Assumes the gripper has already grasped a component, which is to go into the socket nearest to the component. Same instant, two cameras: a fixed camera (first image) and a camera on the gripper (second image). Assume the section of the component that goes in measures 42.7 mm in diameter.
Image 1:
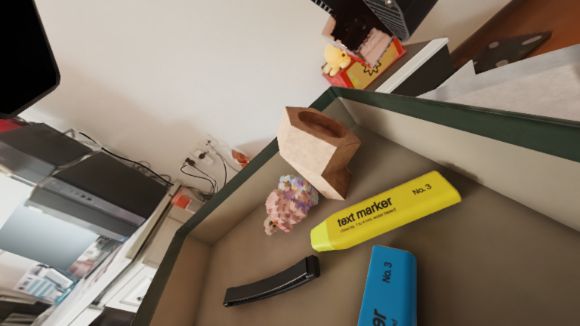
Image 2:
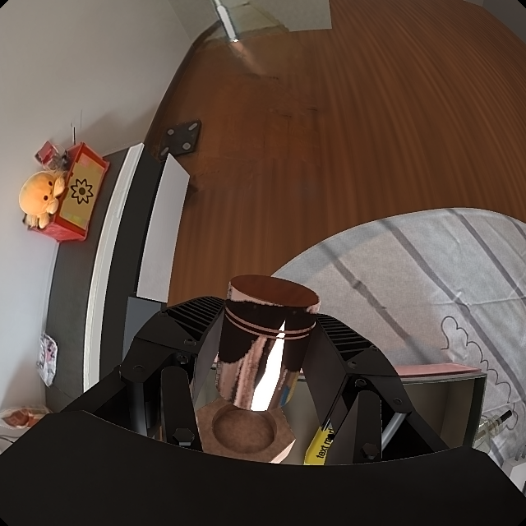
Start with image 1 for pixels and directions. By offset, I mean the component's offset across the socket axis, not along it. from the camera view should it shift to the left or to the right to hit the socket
to the right

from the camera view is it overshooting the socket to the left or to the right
to the left

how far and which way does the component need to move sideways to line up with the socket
6 mm right

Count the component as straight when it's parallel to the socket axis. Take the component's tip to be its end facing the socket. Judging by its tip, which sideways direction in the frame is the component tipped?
Left

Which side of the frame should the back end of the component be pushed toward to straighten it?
Left

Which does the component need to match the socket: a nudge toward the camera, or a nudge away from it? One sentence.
It needs a nudge away from the camera.

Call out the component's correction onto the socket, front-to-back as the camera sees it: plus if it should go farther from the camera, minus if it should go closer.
+4 mm

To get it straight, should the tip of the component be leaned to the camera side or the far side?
Lean it 3.1° to the far side.

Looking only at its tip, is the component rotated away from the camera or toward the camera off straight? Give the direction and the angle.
Toward the camera, 3.1°
